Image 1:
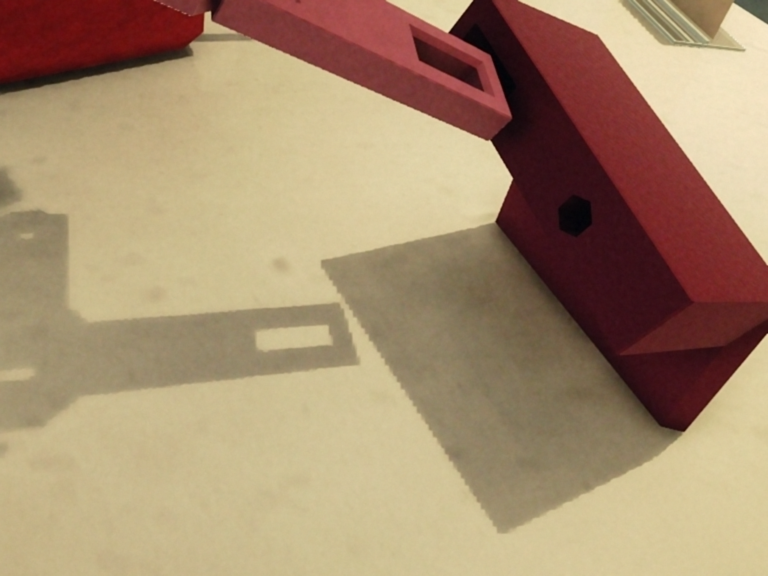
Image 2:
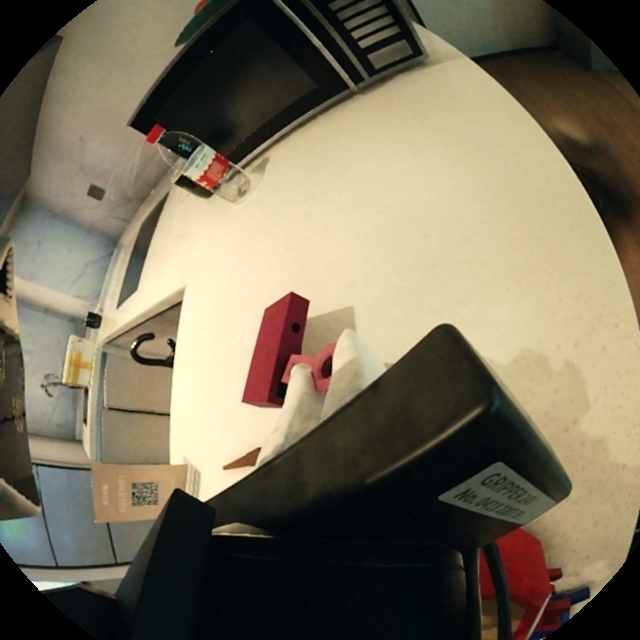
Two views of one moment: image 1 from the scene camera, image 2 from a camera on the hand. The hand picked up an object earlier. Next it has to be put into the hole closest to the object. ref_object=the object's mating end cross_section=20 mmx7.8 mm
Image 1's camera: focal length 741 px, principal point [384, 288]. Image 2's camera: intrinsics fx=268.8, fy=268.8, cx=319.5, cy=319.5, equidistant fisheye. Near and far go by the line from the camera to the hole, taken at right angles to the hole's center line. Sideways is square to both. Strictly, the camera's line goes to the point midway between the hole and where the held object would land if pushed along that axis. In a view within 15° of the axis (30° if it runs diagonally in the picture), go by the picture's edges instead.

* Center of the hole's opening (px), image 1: [483, 68]
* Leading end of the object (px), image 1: [489, 98]
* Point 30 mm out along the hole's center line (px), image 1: [384, 37]
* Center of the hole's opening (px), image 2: [284, 383]
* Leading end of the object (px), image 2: [290, 369]
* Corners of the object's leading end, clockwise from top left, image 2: [291, 354], [300, 358], [290, 385], [280, 381]
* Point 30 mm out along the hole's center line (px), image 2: [310, 379]
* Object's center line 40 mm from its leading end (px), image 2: [323, 375]
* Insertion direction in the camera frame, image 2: [-0.61, 0.27, 0.74]
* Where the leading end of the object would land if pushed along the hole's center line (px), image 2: [288, 370]
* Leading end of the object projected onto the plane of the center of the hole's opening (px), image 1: [500, 101]

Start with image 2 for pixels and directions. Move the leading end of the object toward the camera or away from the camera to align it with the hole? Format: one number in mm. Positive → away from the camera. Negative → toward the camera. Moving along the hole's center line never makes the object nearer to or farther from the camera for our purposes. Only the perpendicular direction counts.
-5

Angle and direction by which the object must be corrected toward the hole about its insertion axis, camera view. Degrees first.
3.9° counterclockwise

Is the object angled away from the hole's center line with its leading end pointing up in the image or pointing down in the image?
Up

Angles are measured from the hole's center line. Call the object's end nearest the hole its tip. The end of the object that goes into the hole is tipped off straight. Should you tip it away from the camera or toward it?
toward

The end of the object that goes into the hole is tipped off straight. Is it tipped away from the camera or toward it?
away

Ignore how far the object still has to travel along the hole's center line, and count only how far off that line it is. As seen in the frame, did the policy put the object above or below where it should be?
Above

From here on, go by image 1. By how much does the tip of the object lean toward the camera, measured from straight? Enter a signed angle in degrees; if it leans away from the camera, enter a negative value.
10.6°

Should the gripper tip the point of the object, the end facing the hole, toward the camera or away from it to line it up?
Away from it
